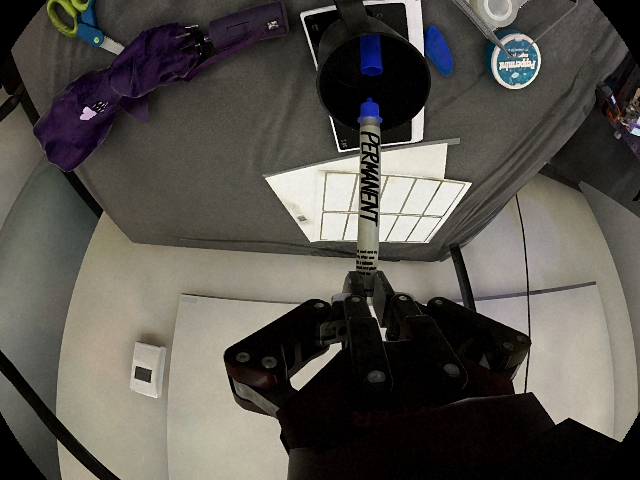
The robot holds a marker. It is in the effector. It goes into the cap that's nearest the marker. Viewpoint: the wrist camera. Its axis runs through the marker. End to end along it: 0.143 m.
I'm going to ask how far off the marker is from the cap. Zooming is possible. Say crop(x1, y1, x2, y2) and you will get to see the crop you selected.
crop(330, 50, 450, 170)
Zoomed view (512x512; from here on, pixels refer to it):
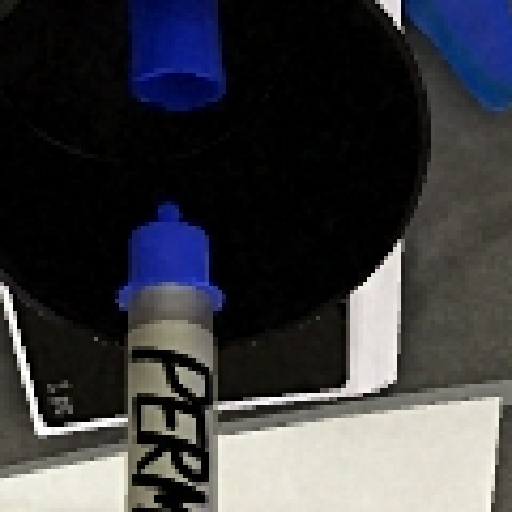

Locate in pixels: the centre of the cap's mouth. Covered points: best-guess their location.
(177, 89)

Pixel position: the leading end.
(168, 202)

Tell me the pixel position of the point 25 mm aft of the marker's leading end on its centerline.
(170, 328)

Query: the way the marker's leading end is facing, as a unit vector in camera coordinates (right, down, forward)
[0.04, -1.00, -0.04]

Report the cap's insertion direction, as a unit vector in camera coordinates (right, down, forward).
[0.01, -0.98, -0.20]

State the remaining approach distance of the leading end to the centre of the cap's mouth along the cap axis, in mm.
28 mm

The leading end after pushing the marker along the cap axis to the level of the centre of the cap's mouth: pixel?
(163, 65)

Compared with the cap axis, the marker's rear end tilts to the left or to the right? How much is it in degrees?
0.3° right

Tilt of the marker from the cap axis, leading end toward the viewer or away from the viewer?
away

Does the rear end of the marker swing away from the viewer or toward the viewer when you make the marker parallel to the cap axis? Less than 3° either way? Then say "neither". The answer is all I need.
away

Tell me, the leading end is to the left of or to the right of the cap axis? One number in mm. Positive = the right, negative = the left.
-2

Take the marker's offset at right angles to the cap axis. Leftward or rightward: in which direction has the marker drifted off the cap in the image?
Leftward

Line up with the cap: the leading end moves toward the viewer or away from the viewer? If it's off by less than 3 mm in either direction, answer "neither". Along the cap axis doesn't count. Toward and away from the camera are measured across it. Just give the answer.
away

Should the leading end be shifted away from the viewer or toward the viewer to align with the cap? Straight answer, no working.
away
